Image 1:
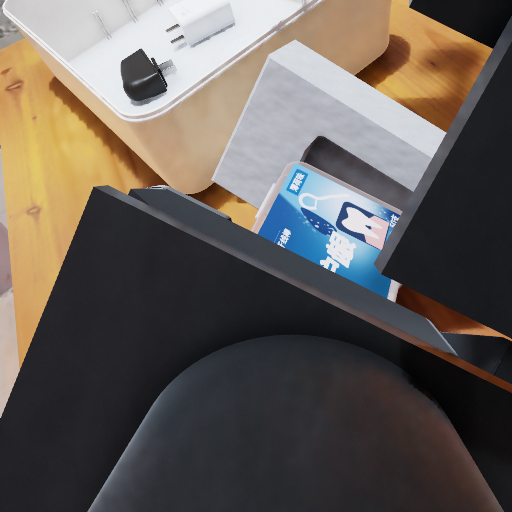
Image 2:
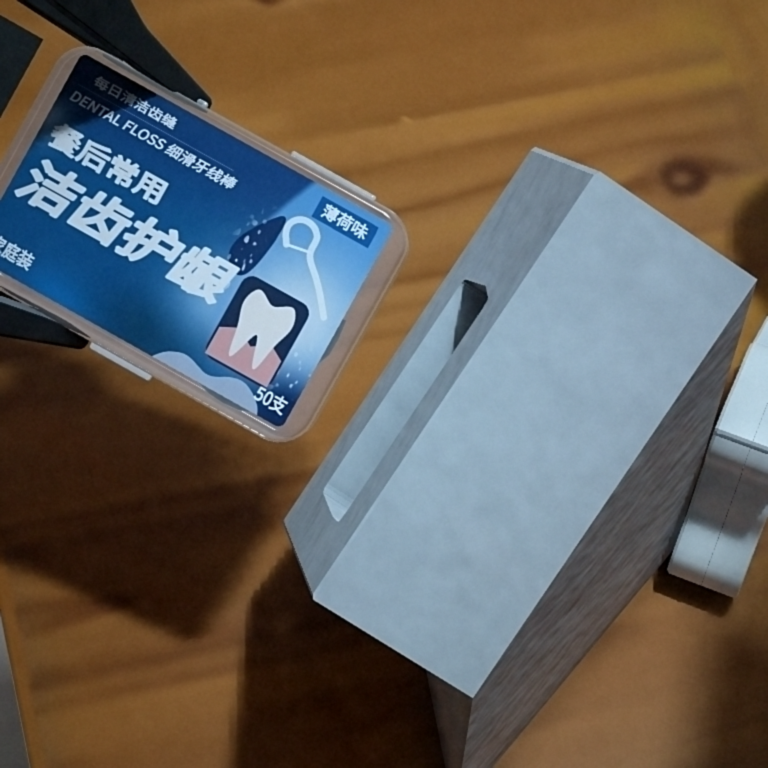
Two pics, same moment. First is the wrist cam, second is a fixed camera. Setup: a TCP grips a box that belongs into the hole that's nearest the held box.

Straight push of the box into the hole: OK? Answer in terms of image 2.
Not yet. Tilt the box's back end 4° up in the image and 14° closer to the camera, pivoting on its leading end. Roll it 3° clockwise, as seen from its back end. Shift the box 5.2 mm down in the image. Then push it straight in.
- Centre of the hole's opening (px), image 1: (355, 196)
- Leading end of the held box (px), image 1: (338, 206)
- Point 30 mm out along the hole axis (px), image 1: (343, 225)
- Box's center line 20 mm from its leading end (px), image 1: (327, 236)
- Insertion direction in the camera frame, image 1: [0.33, -0.51, 0.79]
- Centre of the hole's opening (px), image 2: (404, 395)
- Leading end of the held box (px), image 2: (360, 340)
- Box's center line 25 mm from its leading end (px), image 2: (265, 289)
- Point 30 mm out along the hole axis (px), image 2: (296, 326)
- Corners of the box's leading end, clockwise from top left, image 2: (411, 239), (416, 247), (312, 437), (302, 440)
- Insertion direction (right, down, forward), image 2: [0.82, 0.53, 0.21]
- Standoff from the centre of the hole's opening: 15.5 mm
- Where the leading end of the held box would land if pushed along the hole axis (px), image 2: (415, 376)
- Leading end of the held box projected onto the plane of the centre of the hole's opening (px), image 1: (345, 192)
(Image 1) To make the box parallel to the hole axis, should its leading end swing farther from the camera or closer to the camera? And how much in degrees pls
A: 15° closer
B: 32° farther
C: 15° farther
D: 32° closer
C
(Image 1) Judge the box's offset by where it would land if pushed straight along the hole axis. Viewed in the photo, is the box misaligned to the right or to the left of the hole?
Left
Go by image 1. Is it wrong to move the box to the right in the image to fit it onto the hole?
No
